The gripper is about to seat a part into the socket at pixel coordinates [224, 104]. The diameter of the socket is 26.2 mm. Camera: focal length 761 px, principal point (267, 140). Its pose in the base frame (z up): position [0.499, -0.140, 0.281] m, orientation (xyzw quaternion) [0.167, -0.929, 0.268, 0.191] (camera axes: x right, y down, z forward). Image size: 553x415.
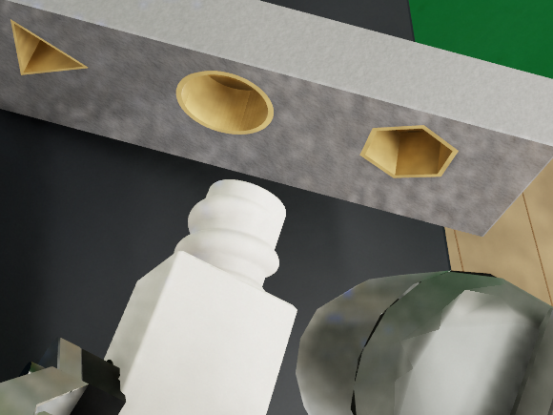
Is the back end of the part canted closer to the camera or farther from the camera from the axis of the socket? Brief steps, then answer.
If it were straight, the part would be seen about 61° from end-on
It's seen about 63° from end-on
Its back end leans 63 - 61 = 2° farther from the camera, so its leading end points closer to the camera
=> farther
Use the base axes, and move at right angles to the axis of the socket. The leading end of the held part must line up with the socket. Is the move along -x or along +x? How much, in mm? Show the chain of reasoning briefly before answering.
Move right ≈ -13.2 mm, along [-0.96, 0.00, 0.28]
Move farther from the camera ≈ 17.2 mm, along [-0.28, 0.00, -0.96]
x: -13.2 × -0.96 + 17.2 × -0.28 = 7.9 mm
=> +x, 7.9 mm
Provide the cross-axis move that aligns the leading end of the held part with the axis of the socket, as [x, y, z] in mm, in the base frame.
[7.9, 0.0, -20.2]
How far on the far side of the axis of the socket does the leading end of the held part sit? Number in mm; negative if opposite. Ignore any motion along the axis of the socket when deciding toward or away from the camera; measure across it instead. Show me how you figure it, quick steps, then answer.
Leading end at (247, 201), socket at (224, 104)
Gap along the axis ≈ 38.9 mm
Pushed straight in, it lands at (279, 81)
Its miss has a component of 36.5 px closer to the camera
Scale that way ≈ 2.13 px/mm
Offset = 36.5 / 2.13 = 17.1 mm
=> -17.1
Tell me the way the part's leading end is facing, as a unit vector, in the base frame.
[-0.07, -1.00, 0.07]
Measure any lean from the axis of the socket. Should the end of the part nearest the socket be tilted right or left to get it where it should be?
left
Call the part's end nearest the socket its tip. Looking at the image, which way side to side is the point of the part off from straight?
Right
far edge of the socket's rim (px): (218, 128)
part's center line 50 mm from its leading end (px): (175, 398)
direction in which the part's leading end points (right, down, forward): [0.30, -0.80, 0.52]
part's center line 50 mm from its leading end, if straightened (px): (195, 401)
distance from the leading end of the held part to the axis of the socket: 21.7 mm
